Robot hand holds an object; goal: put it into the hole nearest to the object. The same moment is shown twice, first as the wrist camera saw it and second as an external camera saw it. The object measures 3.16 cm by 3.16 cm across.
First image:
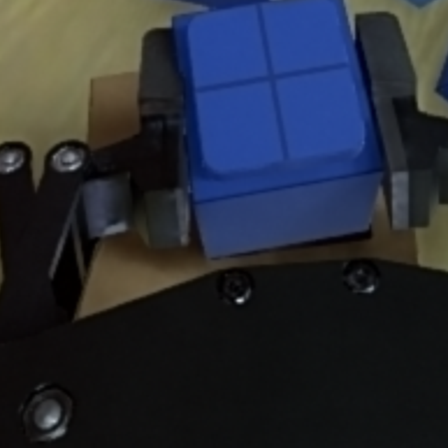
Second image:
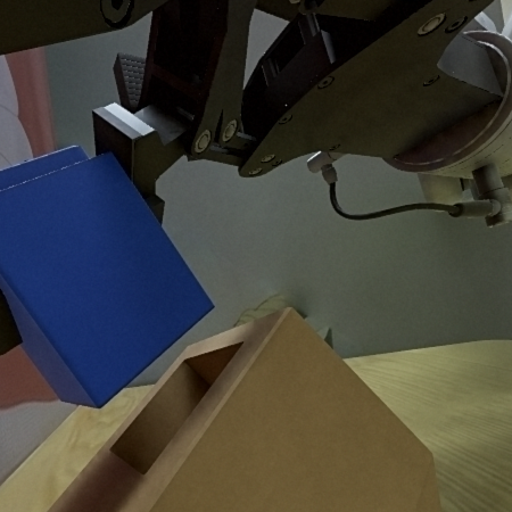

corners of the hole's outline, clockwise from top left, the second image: [184, 359], [245, 340], [144, 476], [108, 449]
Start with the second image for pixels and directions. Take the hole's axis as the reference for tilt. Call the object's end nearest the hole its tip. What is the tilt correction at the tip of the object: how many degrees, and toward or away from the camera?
5° toward the camera
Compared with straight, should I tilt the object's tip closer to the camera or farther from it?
Closer to the camera.
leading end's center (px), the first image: [273, 157]
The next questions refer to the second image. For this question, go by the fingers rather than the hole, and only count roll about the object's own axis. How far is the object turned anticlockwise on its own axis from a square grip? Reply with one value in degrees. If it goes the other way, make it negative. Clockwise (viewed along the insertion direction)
5
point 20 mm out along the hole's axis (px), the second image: [112, 342]
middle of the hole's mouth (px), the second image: [170, 400]
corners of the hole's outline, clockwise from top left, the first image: [203, 100], [347, 79], [373, 239], [208, 260]
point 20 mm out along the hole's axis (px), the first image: [267, 122]
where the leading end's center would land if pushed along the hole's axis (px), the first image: [283, 185]
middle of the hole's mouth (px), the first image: [282, 164]
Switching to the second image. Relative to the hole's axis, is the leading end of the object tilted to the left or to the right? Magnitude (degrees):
left, 9°
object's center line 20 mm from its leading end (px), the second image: [82, 284]
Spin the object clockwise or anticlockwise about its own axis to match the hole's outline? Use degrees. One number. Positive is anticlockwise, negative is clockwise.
-5
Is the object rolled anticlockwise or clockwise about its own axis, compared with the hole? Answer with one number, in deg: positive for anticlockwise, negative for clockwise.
5
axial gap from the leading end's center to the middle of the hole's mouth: 14.2 mm
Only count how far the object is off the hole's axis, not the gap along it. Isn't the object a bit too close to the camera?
Yes
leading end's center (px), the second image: [133, 357]
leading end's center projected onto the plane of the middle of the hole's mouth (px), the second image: [176, 401]
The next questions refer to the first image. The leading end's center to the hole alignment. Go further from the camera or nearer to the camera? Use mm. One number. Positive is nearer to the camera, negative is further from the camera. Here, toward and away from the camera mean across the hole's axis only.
-4.2
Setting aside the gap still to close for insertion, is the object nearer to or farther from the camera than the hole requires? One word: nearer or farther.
nearer
